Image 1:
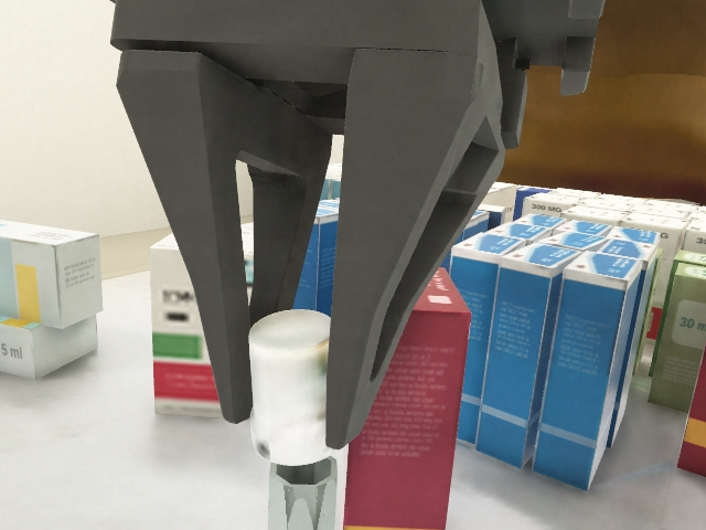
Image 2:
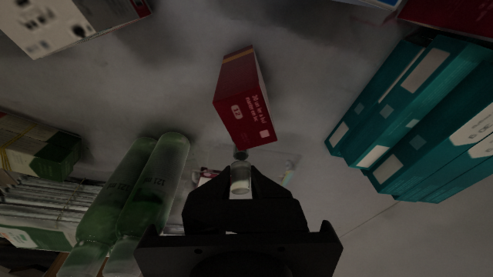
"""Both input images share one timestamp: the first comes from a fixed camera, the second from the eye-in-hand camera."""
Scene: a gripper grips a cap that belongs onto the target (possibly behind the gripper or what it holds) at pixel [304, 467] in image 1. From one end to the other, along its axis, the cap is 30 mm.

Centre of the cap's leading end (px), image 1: (300, 435)
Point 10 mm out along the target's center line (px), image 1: (305, 430)
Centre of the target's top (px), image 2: (240, 155)
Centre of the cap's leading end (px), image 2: (240, 164)
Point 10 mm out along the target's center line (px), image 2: (240, 162)
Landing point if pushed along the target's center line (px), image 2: (240, 157)
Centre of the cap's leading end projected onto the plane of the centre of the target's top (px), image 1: (299, 473)
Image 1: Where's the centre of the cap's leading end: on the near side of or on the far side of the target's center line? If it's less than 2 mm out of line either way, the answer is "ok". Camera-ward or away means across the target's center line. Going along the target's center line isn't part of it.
Near side
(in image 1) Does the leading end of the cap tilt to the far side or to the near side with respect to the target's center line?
Far side
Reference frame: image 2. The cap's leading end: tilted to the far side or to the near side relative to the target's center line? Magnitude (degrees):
11.4° to the near side
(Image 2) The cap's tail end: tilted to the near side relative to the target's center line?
No
